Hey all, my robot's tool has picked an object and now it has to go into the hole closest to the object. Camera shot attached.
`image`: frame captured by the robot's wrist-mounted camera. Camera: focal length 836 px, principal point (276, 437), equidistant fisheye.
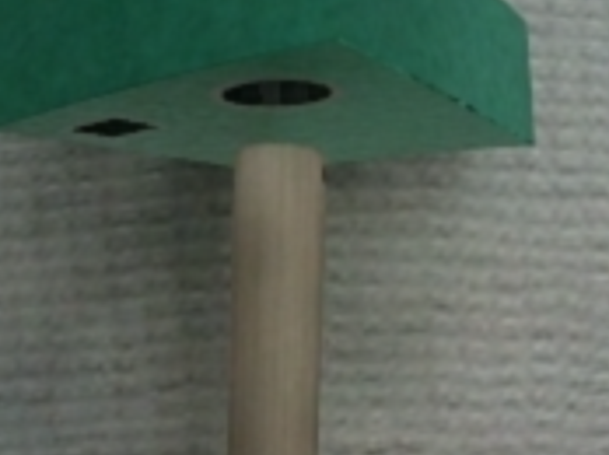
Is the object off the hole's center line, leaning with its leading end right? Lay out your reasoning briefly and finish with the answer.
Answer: Leading end at (280, 148)
30 mm back along its center line: (276, 310)
If it were straight, that would be at (285, 310)
The difference has a component of 9.2 px left
At about 5.46 px/mm, that's 9.2 / 5.46 = 1.7 mm
Its back end leans asin(1.7 / 30) = 3° that way, so its leading end points right
Answer: Yes
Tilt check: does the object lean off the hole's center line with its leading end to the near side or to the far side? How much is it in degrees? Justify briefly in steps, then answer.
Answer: If it were straight, the object would be seen about 80° from end-on
It's seen about 80° from end-on
Its back end leans 80 - 80 = 0°
Answer: 0°
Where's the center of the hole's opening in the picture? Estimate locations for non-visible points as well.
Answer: (276, 94)
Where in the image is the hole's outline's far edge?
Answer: (277, 106)
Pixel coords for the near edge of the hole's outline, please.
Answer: (276, 80)
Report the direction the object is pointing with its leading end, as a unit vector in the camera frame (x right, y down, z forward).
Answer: [0.03, -0.98, -0.17]
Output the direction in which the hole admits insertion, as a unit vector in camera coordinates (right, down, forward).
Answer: [-0.03, -0.99, -0.17]
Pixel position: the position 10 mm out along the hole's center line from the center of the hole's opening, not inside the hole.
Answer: (278, 143)
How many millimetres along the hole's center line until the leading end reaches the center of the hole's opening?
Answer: 12.9 mm
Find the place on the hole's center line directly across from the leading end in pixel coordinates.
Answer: (278, 157)
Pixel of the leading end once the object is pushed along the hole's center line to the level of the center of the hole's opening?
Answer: (278, 81)
